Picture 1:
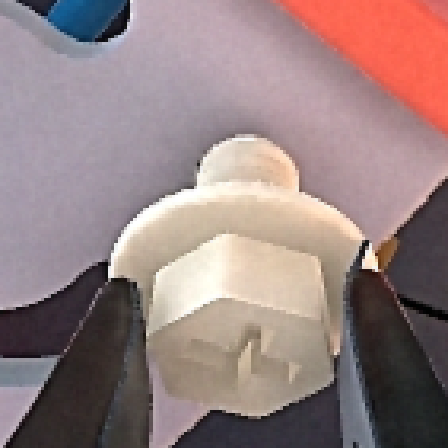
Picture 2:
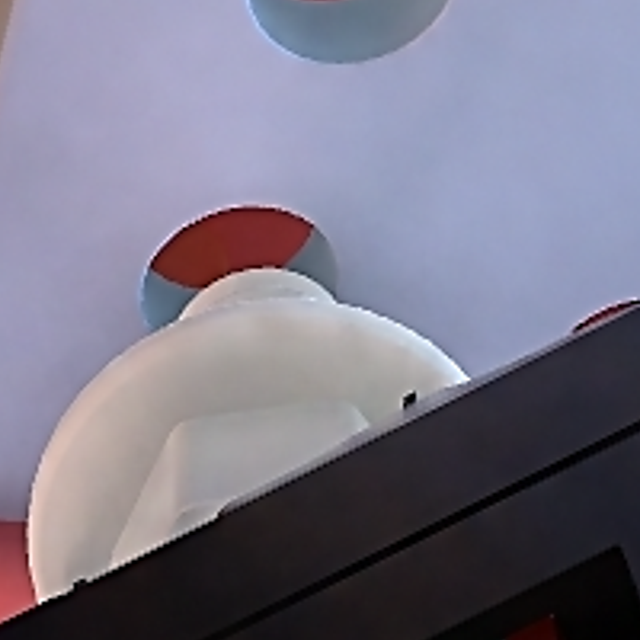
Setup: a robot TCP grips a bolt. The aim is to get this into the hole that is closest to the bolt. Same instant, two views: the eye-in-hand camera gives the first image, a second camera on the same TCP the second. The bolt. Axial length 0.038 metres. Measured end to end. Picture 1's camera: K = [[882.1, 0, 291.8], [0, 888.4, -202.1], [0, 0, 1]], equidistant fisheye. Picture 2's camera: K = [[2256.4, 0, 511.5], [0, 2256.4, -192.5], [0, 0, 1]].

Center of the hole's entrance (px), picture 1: (244, 185)
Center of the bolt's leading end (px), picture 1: (245, 167)
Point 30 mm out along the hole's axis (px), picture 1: (236, 282)
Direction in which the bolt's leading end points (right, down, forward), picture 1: [-0.02, -0.22, 0.97]
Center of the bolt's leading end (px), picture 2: (261, 335)
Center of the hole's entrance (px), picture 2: (240, 286)
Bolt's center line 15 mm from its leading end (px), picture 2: (270, 434)
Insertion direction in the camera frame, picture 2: [-0.25, -0.46, 0.85]
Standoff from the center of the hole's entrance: 2 mm
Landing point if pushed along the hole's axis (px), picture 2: (257, 319)
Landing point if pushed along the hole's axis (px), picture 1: (246, 162)
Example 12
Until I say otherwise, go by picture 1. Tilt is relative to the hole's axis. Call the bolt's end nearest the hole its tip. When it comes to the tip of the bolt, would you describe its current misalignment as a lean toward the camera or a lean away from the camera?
Toward
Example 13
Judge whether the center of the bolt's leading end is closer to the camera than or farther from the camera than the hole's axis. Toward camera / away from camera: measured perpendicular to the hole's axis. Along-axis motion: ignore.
Closer
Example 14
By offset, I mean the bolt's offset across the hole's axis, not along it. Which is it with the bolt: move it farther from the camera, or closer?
Move it farther from the camera, 4 mm.
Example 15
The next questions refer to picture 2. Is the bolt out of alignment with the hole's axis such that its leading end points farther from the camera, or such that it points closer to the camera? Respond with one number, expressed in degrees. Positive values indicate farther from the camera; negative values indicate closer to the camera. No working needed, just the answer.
14
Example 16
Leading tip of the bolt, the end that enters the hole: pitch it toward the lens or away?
Toward the lens
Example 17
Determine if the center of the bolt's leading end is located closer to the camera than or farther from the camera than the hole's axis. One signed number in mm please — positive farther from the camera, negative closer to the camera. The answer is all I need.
4
